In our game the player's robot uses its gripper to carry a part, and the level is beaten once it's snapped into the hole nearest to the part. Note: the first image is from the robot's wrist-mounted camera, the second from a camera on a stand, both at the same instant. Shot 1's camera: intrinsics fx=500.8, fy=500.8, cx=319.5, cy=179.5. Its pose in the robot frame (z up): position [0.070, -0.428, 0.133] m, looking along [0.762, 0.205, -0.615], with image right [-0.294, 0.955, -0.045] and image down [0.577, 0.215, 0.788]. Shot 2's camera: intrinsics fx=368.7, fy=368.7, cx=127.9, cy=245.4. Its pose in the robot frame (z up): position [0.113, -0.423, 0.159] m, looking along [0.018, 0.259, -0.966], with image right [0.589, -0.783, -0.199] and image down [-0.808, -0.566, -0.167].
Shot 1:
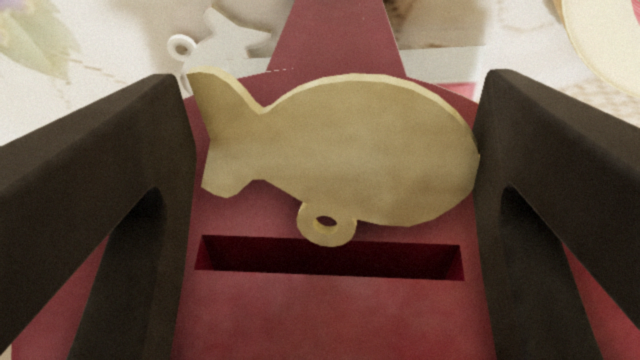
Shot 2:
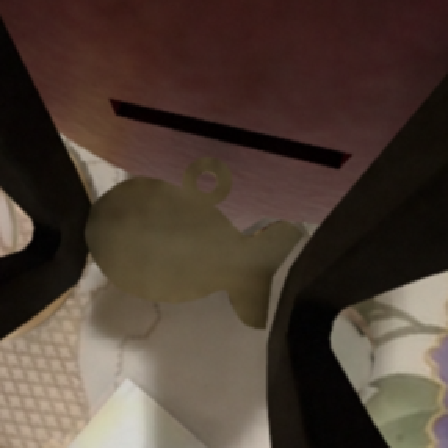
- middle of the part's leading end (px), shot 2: (214, 158)
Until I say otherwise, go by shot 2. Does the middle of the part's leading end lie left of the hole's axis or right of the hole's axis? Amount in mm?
right, 0.6 mm
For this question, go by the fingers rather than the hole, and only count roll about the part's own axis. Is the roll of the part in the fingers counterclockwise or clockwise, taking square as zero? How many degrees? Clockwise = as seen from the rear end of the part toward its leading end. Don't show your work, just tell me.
clockwise, 10°
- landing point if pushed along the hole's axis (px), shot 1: (325, 258)
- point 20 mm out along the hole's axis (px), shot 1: (331, 186)
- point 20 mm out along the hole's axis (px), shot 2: (186, 229)
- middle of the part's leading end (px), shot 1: (325, 242)
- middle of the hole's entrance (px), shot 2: (219, 132)
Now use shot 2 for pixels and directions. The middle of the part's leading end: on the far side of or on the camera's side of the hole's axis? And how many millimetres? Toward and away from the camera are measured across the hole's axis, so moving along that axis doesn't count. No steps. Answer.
camera's side, 0.3 mm
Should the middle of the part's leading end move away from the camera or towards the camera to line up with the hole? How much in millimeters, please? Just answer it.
away, 0.3 mm
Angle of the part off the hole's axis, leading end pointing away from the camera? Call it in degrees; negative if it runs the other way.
-14
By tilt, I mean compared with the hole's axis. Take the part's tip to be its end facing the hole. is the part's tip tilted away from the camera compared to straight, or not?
no
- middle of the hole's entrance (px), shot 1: (329, 257)
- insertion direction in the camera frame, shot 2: [0.34, -0.94, 0.09]
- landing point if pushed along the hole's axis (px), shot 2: (223, 132)
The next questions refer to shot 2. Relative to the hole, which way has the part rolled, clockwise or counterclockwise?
clockwise
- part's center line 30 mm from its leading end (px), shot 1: (330, 73)
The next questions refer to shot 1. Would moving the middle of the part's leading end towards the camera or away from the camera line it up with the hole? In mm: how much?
away, 0.3 mm
